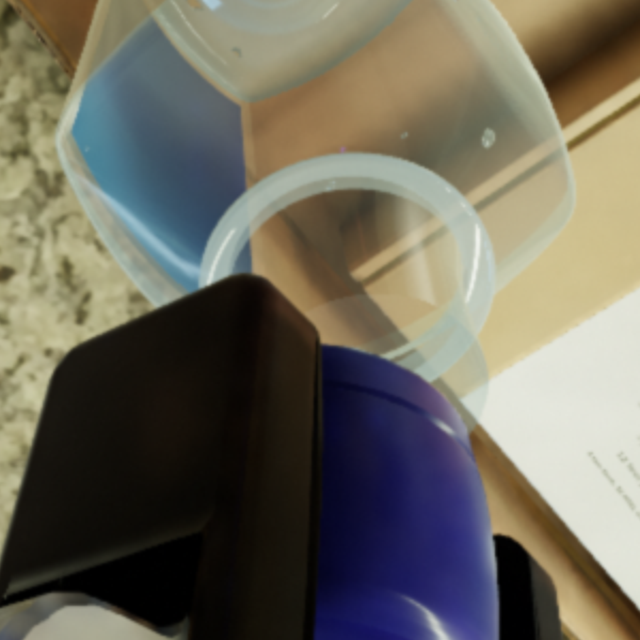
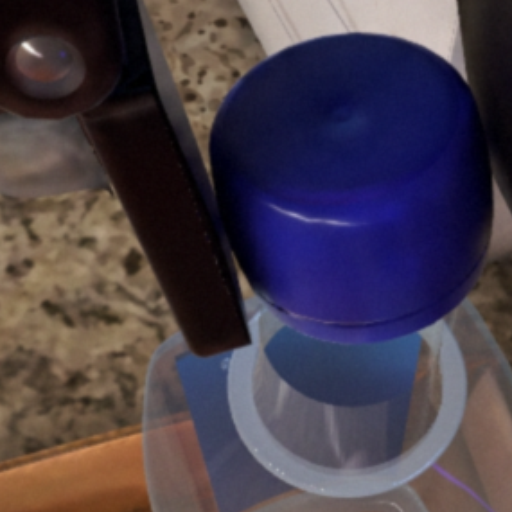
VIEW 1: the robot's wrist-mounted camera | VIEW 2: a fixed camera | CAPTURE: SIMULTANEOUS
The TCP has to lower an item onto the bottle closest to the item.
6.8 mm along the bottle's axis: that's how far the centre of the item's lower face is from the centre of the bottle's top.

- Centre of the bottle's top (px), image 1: (370, 394)
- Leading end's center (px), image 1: (299, 450)
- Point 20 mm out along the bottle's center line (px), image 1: (407, 559)
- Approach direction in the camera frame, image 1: [-0.01, -0.44, 0.90]
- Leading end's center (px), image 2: (368, 245)
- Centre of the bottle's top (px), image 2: (351, 321)
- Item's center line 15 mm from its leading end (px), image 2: (350, 160)
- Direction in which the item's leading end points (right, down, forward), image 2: [0.08, 0.58, 0.81]
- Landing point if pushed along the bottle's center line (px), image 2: (366, 272)
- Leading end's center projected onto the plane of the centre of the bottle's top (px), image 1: (293, 401)
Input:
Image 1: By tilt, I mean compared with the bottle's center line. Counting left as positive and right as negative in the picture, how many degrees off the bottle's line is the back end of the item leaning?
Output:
6.8°
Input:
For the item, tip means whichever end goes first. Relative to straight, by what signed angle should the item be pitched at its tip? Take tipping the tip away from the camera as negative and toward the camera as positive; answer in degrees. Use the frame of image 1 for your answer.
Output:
-11.2°
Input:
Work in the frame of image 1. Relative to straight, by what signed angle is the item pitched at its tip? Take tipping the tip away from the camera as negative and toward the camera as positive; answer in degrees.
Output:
+11.2°
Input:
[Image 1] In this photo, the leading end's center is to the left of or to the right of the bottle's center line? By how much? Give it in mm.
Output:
7.3 mm left
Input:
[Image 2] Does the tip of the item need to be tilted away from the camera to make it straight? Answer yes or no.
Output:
yes
